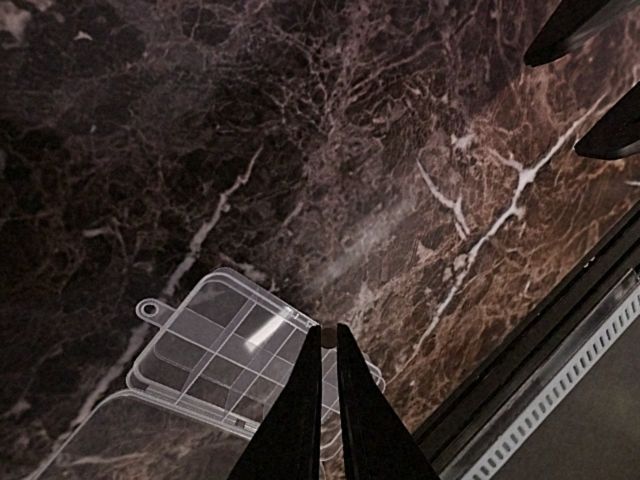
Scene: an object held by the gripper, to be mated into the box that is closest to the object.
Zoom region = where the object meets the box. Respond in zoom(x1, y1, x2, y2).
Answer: zoom(230, 230, 450, 450)
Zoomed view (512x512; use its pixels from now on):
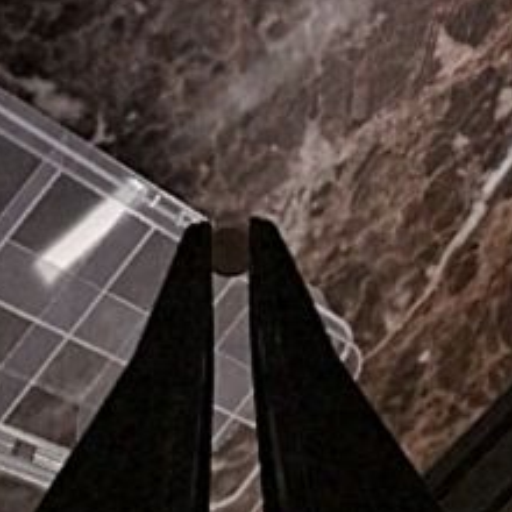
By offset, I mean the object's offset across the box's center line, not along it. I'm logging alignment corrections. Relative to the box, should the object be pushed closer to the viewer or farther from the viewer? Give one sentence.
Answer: It should be pushed farther from the viewer.
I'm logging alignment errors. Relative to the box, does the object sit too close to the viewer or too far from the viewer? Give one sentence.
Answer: It sits too close to the viewer.
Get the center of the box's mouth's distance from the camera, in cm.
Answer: 12.1 cm
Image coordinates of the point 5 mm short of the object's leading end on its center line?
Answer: [229, 255]
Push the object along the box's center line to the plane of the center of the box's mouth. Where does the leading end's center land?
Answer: [225, 231]
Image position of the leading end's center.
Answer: [229, 240]
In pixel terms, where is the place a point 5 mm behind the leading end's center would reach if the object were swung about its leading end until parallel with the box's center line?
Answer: [235, 254]
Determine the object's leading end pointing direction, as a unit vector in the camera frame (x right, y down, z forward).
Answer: [0.03, -0.14, 0.99]
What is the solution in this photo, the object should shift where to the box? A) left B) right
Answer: A
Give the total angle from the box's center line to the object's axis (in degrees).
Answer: 15°
